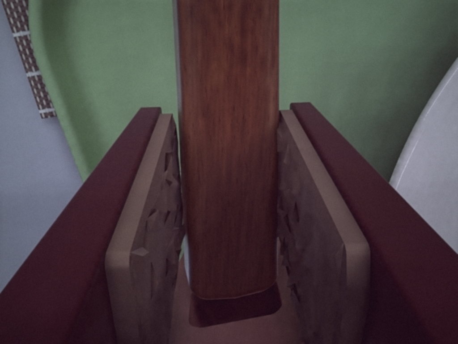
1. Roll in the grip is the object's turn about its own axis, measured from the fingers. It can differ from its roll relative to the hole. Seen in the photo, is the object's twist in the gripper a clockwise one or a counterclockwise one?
It's a counterclockwise twist.
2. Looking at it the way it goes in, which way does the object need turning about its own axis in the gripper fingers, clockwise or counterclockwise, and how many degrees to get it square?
11.0° clockwise
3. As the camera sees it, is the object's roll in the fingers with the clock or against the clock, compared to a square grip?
against the clock
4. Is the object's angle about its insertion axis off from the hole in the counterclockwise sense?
Yes.
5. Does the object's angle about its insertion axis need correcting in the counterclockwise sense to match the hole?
No.
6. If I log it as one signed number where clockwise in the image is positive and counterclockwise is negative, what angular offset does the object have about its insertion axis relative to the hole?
-11.2°
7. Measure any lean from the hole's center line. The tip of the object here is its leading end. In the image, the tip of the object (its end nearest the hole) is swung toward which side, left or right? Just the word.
left
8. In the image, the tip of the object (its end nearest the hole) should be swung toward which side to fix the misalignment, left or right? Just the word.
right
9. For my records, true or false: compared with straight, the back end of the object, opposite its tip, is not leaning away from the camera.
True
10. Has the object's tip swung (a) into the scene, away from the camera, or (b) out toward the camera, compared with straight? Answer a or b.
a
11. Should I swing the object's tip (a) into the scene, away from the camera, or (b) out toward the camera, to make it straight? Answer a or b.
b
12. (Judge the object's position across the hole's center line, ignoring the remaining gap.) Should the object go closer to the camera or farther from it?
Farther
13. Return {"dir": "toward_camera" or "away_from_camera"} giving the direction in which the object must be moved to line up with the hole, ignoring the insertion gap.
{"dir": "away_from_camera"}
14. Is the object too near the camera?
Yes
